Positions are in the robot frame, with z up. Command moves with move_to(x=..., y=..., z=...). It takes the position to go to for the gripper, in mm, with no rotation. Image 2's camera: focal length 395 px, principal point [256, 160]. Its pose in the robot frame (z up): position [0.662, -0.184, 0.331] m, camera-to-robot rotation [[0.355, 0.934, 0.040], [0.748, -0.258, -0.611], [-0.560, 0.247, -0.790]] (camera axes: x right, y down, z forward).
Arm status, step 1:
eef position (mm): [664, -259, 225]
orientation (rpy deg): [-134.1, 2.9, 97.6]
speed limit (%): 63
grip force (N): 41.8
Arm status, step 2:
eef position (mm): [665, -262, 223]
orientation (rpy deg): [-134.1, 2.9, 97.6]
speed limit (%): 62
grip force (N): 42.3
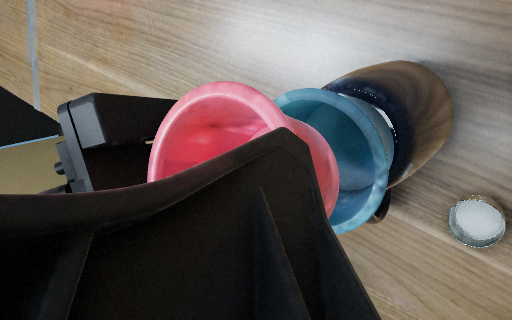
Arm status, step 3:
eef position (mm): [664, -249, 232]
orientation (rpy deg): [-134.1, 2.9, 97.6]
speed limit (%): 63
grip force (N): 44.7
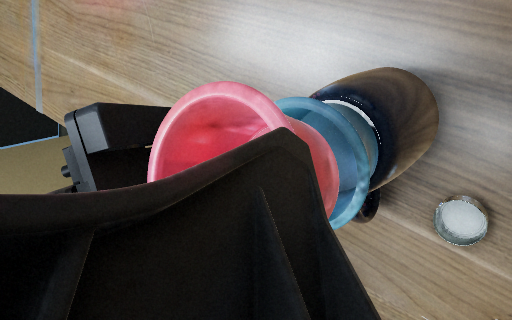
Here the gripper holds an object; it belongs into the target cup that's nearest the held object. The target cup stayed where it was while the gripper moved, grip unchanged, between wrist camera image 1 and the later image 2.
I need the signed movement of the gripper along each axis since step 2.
[-1, 13, 9]
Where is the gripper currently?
[664, -249, 232]
